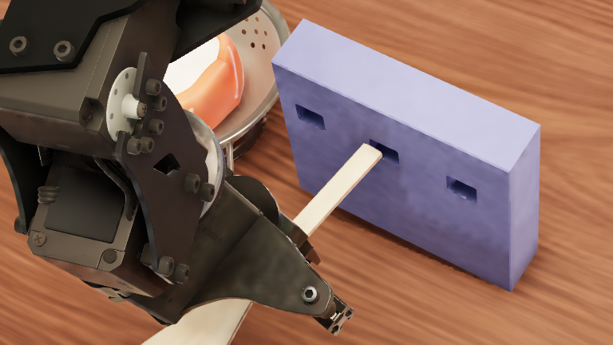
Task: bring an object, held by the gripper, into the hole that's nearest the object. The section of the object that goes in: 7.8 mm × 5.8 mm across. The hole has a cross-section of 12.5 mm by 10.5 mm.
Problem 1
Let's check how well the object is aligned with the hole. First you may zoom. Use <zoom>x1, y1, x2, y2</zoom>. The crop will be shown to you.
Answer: <zoom>330, 110, 440, 220</zoom>
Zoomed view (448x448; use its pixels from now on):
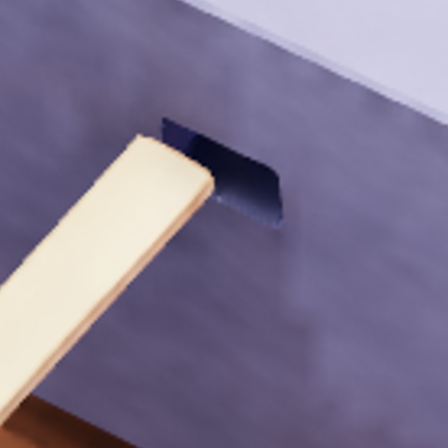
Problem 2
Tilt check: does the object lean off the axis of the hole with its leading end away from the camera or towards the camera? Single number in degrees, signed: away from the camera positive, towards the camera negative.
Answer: -11
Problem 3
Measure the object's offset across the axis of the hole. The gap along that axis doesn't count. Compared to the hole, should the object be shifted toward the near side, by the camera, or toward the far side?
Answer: Toward the far side, 3 mm.
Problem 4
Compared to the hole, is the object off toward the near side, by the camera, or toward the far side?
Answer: Toward the near side, 3 mm.
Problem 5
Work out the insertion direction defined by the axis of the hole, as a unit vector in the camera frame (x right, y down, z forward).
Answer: [0.54, -0.75, 0.39]
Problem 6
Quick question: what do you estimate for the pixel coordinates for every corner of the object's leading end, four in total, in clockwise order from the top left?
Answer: (152, 122), (215, 175), (213, 192), (150, 140)
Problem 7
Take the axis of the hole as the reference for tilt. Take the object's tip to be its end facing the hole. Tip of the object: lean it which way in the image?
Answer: Left
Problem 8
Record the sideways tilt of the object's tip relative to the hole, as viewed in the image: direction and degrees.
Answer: Right, 6°
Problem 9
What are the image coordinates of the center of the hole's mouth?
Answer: (222, 174)
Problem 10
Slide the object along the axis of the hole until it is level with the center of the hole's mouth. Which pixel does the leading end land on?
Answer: (195, 139)
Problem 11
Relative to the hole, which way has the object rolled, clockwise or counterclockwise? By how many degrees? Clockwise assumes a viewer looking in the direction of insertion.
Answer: 15° clockwise
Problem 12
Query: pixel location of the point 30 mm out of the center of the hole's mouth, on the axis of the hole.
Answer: (45, 428)
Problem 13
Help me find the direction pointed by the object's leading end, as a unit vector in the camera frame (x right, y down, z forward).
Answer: [0.66, -0.73, 0.20]
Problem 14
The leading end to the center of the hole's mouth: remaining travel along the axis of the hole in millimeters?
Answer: 2 mm
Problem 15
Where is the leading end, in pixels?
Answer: (182, 157)
